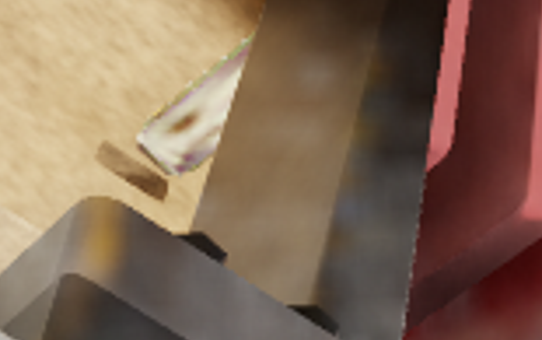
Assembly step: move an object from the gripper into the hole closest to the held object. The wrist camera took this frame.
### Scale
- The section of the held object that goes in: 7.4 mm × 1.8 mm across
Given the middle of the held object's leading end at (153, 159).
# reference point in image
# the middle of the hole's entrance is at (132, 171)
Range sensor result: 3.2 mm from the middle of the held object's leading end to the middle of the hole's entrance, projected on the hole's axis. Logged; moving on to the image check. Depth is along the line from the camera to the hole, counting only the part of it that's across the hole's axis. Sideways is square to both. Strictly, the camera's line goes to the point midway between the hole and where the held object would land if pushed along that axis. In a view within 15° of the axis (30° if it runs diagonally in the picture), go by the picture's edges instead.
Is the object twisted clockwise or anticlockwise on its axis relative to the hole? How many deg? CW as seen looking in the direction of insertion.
Clockwise, 13°
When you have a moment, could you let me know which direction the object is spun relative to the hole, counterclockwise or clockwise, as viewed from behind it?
Clockwise
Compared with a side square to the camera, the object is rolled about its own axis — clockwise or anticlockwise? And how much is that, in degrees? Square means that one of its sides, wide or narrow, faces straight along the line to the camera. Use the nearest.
Anticlockwise, 11°
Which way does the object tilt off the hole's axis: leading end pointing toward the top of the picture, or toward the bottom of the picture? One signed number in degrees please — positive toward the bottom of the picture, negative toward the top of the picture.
-2
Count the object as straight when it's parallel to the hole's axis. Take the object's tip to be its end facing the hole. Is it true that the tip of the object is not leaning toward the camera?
Yes
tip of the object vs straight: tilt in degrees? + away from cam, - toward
+4°
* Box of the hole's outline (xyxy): [96, 141, 169, 200]
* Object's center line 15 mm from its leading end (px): (232, 94)
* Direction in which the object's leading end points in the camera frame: [-0.53, 0.46, 0.71]
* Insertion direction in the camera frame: [-0.55, 0.52, 0.65]
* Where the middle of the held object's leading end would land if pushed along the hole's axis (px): (137, 174)
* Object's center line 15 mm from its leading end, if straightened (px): (234, 85)
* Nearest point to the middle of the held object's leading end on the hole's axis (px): (148, 156)
